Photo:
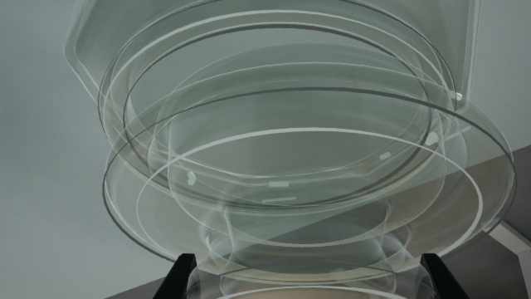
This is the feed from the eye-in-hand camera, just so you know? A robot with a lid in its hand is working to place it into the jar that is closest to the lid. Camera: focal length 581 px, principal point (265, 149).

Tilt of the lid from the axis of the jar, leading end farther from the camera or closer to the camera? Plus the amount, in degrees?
Closer, 1°

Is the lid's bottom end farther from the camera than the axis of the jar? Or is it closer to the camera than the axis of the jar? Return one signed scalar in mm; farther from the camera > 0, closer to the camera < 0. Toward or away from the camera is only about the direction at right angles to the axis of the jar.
-4

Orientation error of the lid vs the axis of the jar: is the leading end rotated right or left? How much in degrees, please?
Right, 1°
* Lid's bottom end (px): (303, 140)
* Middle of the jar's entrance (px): (275, 135)
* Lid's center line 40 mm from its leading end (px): (307, 288)
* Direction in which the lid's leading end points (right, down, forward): [0.01, -0.84, 0.54]
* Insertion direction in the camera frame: [0.00, -0.83, 0.55]
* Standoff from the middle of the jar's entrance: 5 mm
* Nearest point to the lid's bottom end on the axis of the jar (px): (275, 149)
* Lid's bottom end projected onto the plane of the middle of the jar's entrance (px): (303, 126)
